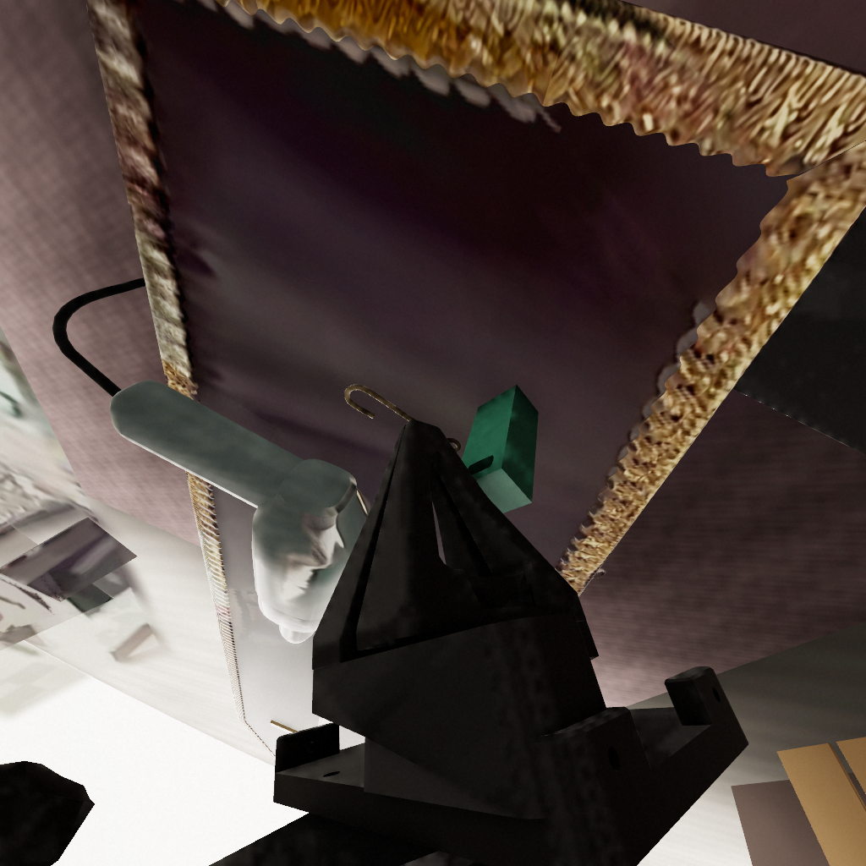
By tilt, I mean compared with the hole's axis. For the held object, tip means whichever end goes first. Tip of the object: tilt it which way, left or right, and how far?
14° to the left
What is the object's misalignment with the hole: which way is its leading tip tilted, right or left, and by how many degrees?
Right, 14 degrees
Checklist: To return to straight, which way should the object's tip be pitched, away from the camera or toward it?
The tip should be pitched 4° toward the camera.
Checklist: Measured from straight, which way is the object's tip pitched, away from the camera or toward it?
The tip is pitched 4° away from the camera.
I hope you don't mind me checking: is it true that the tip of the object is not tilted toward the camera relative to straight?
Yes
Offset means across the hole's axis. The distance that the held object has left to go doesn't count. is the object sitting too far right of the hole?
no
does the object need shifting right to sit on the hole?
yes
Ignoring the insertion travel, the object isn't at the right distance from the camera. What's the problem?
It's too far from the camera.
